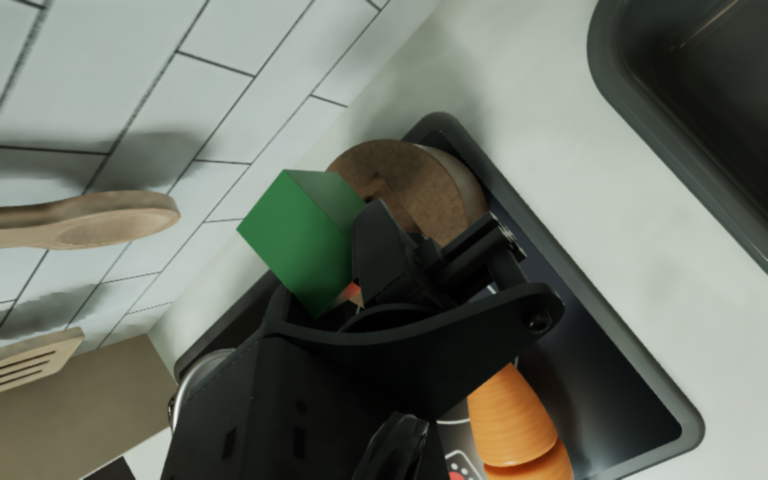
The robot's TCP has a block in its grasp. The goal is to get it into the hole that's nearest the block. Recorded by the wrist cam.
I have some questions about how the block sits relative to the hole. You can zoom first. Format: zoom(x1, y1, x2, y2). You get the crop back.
zoom(230, 60, 510, 340)
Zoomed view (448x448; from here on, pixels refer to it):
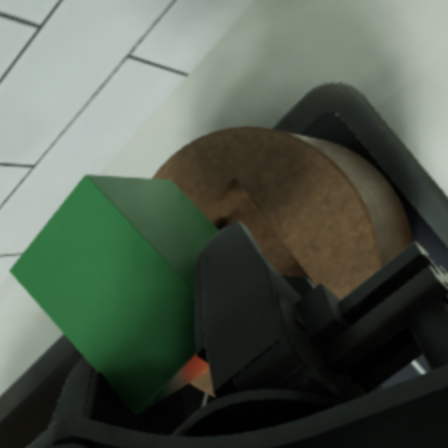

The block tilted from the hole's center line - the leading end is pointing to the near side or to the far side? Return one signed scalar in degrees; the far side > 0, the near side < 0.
6

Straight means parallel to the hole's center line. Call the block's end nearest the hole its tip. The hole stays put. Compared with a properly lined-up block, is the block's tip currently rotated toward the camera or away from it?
The tip is rotated 6° away from the camera.

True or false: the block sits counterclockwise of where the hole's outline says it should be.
True.

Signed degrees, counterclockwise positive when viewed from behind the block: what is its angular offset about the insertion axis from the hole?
+6

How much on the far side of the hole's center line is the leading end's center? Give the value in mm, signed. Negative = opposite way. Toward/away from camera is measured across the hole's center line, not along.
0
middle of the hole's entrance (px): (242, 269)
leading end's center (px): (190, 275)
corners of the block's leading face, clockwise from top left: (170, 179), (282, 297), (209, 371), (105, 256)
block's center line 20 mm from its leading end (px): (151, 285)
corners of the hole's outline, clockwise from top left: (166, 242), (235, 177), (325, 299), (248, 359)
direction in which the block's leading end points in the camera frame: [0.33, -0.12, 0.94]
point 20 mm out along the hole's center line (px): (207, 277)

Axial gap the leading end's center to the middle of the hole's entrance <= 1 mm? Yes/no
no
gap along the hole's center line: 27 mm
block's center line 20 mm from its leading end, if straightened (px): (142, 286)
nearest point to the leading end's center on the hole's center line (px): (192, 280)
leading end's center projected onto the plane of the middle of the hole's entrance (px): (240, 265)
